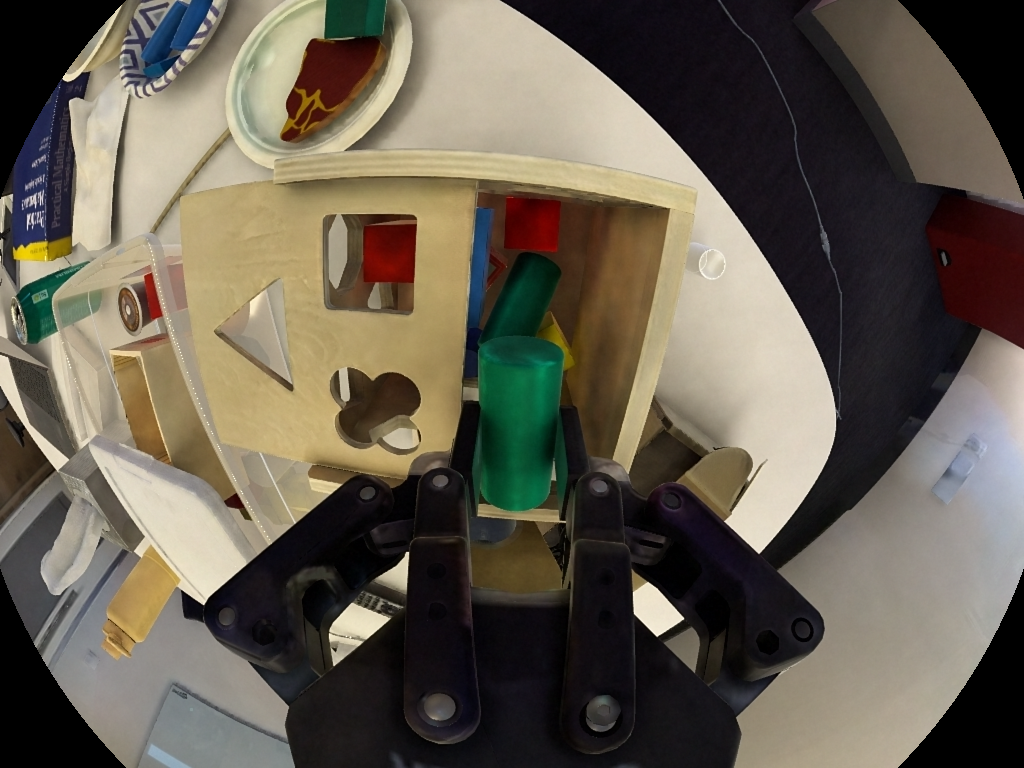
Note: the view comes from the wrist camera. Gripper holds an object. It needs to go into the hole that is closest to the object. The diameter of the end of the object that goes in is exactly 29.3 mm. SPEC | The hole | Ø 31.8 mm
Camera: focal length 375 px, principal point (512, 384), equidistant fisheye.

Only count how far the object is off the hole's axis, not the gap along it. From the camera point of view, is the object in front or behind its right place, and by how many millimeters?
In front, 15.7 mm
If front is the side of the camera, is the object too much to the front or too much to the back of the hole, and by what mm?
Too much to the front, 15.7 mm.
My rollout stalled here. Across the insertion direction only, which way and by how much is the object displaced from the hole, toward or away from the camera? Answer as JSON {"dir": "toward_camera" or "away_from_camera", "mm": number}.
{"dir": "toward_camera", "mm": 15.7}
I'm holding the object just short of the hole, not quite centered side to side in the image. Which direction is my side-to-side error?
Rightward.
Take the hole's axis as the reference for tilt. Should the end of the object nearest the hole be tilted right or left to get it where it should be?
left
